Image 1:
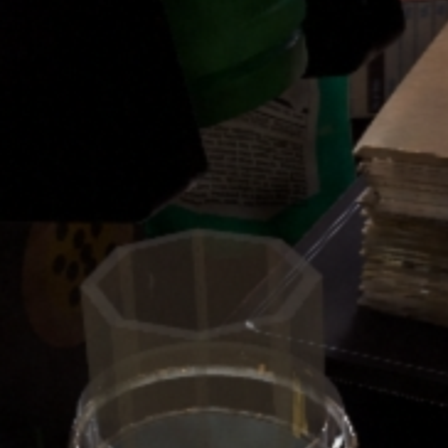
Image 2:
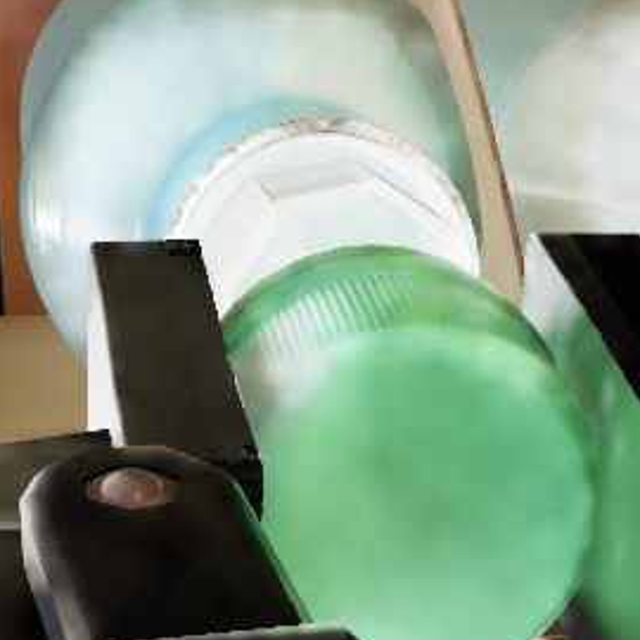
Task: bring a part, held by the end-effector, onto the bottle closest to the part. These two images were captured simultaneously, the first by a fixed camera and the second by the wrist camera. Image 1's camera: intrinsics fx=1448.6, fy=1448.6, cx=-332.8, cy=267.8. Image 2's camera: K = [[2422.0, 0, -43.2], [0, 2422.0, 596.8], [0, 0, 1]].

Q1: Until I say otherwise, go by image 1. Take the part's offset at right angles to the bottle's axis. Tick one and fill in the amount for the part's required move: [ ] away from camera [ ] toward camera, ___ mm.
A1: Toward camera, 3.4 mm
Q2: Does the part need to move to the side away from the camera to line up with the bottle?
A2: No
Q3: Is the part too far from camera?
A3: Yes
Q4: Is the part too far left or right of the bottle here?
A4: left
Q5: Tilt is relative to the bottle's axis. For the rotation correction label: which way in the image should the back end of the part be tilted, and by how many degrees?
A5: Right, 7°
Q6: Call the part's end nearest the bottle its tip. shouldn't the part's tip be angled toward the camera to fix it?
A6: no
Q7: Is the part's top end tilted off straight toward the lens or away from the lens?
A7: Away from the lens, 3 degrees.
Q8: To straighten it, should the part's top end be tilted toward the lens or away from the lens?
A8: Toward the lens, 3 degrees.
